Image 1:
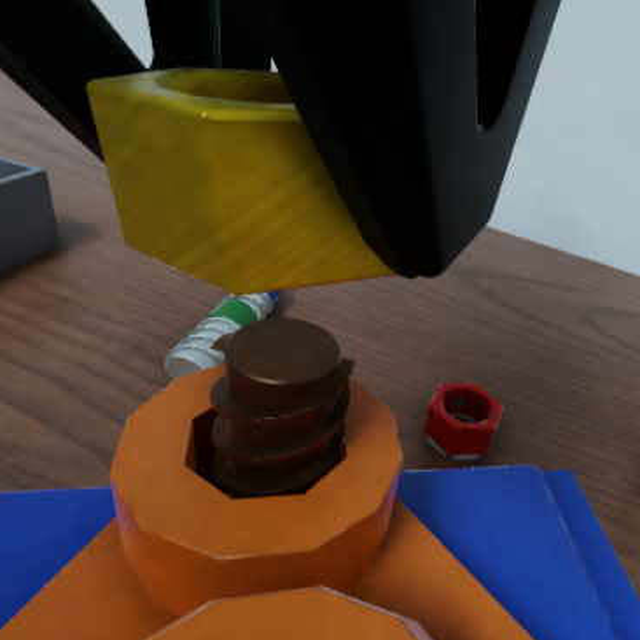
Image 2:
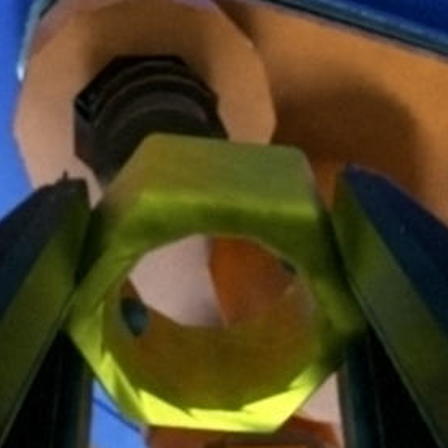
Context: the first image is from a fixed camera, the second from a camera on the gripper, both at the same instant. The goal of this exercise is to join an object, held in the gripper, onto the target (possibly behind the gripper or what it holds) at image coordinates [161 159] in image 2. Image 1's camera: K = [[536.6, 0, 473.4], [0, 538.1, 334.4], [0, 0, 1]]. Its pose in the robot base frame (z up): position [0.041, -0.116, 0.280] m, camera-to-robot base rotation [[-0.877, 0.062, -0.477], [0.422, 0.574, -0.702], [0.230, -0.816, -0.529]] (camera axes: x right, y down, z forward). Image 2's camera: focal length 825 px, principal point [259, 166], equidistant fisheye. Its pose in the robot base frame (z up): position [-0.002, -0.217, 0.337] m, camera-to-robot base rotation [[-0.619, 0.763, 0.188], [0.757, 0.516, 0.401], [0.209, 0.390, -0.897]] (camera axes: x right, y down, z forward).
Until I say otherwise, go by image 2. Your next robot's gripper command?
Tilt the object's rear end 9° to the right, pivoting on its leading end. Move the object 3 mm to the left and 5 mm nearer to the camera. Then push it straight on.
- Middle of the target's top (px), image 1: [285, 346]
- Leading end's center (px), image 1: [294, 235]
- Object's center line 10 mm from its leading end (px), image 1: [287, 147]
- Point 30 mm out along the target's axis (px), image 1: [296, 138]
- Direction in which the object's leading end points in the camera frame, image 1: [-0.09, 0.86, 0.50]
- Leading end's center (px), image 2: [211, 251]
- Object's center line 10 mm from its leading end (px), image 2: [212, 296]
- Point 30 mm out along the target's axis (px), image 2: [190, 265]
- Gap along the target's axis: 20 mm
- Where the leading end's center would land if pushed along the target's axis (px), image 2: [189, 182]
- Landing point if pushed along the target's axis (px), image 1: [286, 370]
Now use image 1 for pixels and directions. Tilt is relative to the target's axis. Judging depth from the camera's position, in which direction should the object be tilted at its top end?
Toward the camera's position
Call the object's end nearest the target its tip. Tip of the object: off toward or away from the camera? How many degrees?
Toward, 5°
